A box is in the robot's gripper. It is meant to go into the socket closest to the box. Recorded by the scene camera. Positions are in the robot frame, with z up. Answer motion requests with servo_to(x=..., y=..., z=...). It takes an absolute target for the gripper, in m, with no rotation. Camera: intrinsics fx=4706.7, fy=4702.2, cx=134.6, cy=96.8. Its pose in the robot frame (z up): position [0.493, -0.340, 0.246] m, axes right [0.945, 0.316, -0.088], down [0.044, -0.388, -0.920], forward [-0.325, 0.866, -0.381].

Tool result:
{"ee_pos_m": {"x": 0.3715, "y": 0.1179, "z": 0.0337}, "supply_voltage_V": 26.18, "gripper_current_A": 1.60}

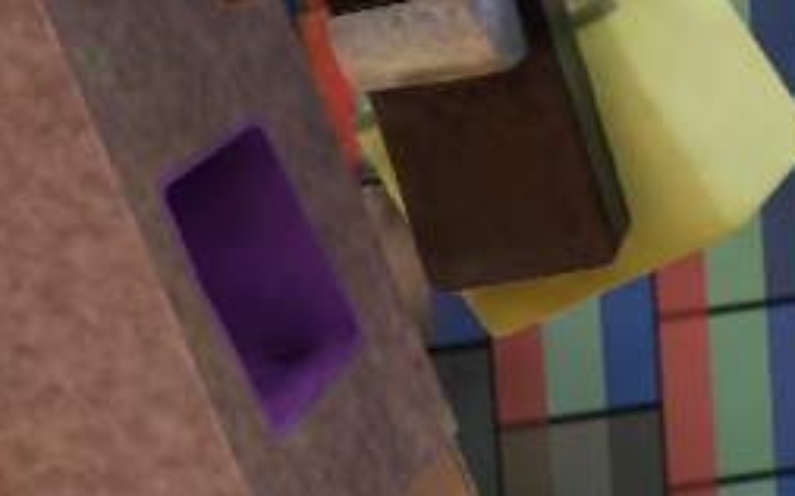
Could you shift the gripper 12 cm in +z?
servo_to(x=0.3715, y=0.1179, z=0.1537)
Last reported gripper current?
1.60 A
